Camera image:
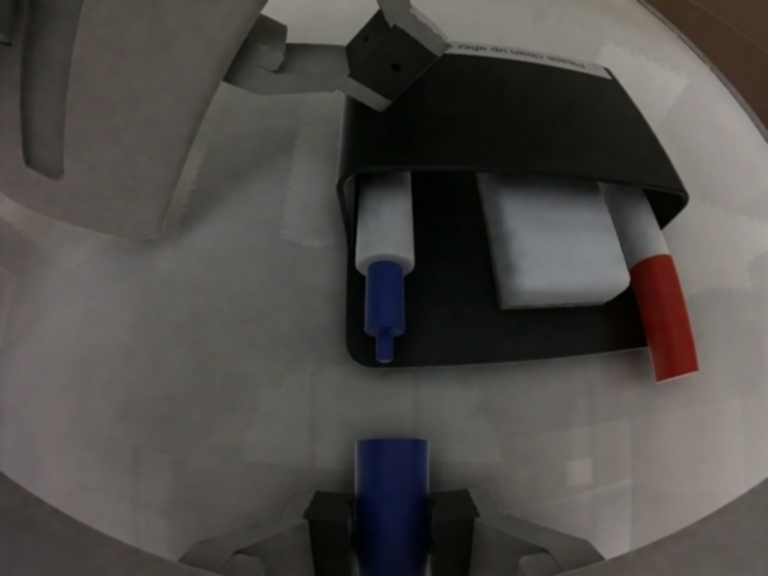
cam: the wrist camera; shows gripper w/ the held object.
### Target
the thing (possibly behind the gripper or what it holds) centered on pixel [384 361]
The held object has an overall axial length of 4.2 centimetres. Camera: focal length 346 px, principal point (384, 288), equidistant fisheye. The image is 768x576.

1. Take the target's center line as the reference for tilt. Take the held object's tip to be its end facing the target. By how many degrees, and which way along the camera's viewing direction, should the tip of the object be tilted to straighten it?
8° toward the camera
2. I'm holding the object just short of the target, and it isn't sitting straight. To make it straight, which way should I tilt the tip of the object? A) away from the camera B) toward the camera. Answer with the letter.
B
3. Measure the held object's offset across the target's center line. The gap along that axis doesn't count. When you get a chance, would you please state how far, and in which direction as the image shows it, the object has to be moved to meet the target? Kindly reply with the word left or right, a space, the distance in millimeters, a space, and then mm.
left 1.7 mm
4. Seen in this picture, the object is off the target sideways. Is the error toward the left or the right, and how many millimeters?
Toward the right, 1.7 mm
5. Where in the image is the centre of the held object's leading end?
(391, 442)
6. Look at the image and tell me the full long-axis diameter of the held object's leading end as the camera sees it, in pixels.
74 px
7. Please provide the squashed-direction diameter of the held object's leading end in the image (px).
7 px
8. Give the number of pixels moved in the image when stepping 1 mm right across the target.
3.7
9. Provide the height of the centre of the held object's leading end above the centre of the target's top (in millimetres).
21.8 mm
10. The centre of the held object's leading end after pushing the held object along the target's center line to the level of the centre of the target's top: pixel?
(390, 361)
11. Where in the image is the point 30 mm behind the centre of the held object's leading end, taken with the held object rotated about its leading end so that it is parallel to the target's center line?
(393, 550)
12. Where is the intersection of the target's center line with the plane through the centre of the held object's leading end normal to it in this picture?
(385, 442)
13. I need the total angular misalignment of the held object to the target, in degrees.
8 degrees
